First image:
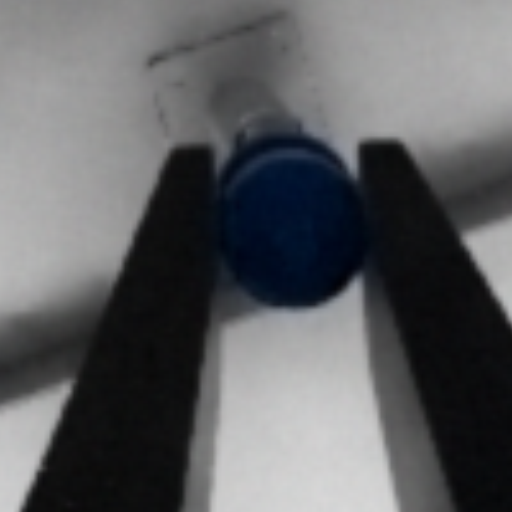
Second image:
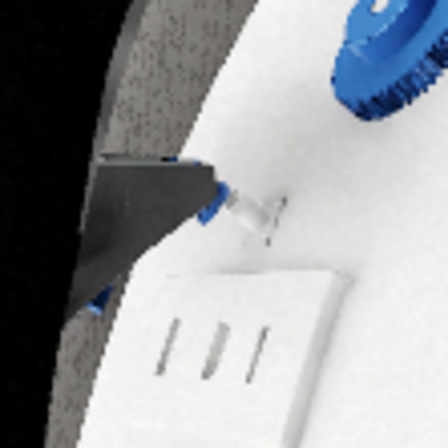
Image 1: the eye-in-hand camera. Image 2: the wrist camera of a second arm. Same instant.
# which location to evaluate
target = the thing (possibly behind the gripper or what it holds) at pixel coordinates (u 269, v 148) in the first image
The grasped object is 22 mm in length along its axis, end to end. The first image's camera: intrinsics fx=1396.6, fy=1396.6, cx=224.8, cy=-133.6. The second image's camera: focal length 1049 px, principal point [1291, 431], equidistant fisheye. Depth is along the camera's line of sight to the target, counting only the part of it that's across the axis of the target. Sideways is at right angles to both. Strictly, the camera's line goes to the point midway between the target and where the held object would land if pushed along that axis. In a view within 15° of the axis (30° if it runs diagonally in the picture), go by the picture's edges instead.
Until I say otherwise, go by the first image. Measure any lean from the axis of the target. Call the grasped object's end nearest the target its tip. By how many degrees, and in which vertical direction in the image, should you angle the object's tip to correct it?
8° up
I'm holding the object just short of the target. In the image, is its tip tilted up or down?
Down
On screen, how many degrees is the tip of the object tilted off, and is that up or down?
8°, down
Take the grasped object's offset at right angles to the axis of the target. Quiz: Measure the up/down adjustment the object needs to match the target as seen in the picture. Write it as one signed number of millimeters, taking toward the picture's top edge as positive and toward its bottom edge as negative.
+4.5 mm
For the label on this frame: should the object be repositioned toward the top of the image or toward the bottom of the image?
Top
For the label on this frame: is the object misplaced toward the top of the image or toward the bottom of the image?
Bottom
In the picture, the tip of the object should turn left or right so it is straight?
left
